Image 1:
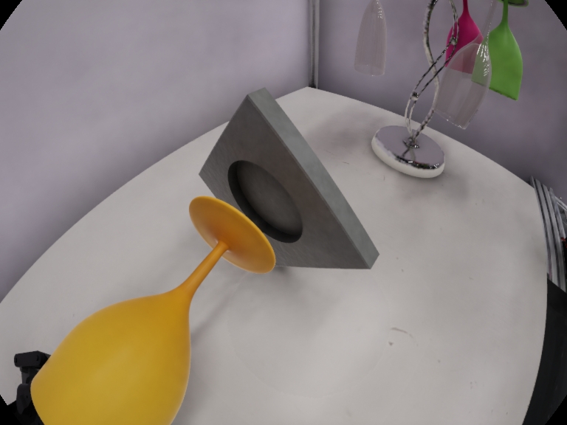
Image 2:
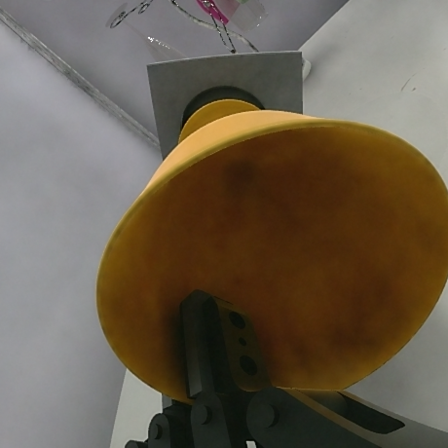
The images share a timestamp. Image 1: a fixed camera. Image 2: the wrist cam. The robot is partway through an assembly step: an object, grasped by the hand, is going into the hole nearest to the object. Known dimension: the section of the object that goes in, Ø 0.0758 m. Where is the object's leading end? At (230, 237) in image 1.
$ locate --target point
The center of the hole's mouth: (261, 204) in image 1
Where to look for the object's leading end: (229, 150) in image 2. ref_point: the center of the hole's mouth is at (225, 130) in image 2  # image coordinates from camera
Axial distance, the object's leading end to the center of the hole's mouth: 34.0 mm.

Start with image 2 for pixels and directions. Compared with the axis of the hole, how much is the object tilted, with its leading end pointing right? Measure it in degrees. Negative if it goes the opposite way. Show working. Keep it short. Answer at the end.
Leading end at (229, 150)
50 mm back along its center line: (237, 169)
If it were straight, that would be at (228, 184)
The difference has a component of 7.5 px right
At about 1.73 px/mm, that's 7.5 / 1.73 = 4.3 mm
Its tail end leans asin(4.3 / 50) = 5° that way, so its leading end points left
=> -5
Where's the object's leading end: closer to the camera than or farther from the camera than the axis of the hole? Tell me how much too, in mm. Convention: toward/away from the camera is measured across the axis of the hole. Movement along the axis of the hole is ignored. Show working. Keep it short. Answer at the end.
Image 2: leading end at (229, 150), hole at (225, 130)
Image 1: leading end at (230, 237), hole at (261, 204)
Let g be the gap along the axis, d the offset away from image 2's camera, and s the offset to the right in image 2
s ≈ 3.9 mm
In image 2 it looks 15.0 mm out along the axis: 0.33 g + 0.94 d - 0.02 s = 15.0
In image 1 it looks 32.6 mm out along the axis: 0.89 g + 0.44 d + 0.11 s = 32.6
Solving: g = 34.1 mm, d = 4.1 mm
=> farther, 4.1 mm
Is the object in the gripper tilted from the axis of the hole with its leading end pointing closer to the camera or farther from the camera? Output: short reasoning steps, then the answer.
If it were straight, the object would be seen about 23° from end-on
It's seen about 13° from end-on
Its tail end leans 23 - 13 = 10° closer to the camera, so its leading end points farther from the camera
=> farther
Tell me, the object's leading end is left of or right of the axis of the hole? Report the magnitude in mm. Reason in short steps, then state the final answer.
Leading end at (229, 150), hole at (225, 130)
Gap along the axis ≈ 34.0 mm
Pushed straight in, it lands at (229, 135)
Its miss has a component of 4.6 px right
Scale that way ≈ 1.18 px/mm
Offset = 4.6 / 1.18 = 3.9 mm
=> right, 3.9 mm
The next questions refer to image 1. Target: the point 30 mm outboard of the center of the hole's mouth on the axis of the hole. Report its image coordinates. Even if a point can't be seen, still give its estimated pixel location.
(233, 229)
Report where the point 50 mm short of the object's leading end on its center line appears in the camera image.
(186, 291)
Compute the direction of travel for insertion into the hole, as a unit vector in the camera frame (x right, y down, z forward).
[0.63, -0.60, 0.49]
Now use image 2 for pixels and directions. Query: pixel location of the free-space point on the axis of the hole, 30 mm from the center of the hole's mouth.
(224, 143)
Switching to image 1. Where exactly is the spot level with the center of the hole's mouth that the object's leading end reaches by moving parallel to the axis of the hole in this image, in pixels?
(261, 209)
